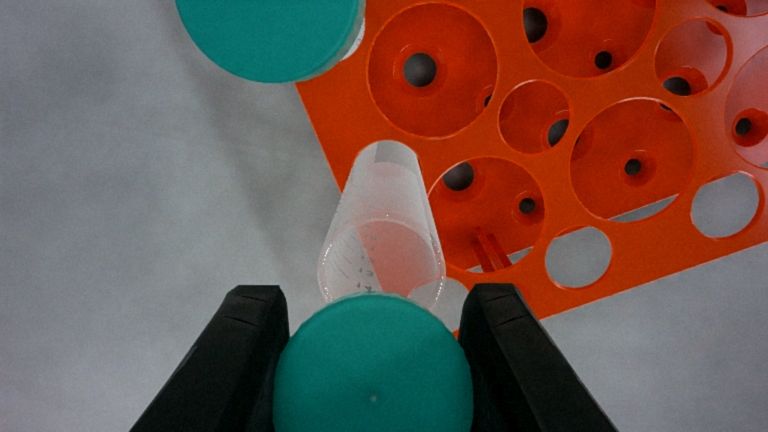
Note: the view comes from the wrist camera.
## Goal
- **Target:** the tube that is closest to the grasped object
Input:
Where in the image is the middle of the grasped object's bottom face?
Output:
[373, 380]
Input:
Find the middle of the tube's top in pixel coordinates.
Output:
[381, 274]
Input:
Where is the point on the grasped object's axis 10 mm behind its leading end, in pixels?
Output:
[372, 398]
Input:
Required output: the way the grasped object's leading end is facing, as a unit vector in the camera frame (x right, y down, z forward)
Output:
[-0.01, 0.12, 0.99]
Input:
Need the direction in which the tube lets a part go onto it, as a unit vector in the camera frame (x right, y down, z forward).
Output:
[0.01, -0.27, 0.96]
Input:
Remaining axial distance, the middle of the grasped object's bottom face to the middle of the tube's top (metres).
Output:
0.0076 m
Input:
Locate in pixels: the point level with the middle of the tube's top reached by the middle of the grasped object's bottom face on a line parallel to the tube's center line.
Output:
[375, 348]
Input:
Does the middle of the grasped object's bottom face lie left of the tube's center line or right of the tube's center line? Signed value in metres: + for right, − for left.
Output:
-0.0004
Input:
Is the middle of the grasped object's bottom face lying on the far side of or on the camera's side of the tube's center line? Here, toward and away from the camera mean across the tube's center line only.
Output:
far side
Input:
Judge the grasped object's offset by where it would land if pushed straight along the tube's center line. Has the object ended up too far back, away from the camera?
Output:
Yes
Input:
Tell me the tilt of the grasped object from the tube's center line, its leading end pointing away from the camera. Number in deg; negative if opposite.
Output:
23
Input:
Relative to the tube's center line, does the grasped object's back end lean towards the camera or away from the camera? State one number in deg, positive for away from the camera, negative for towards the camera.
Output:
-23
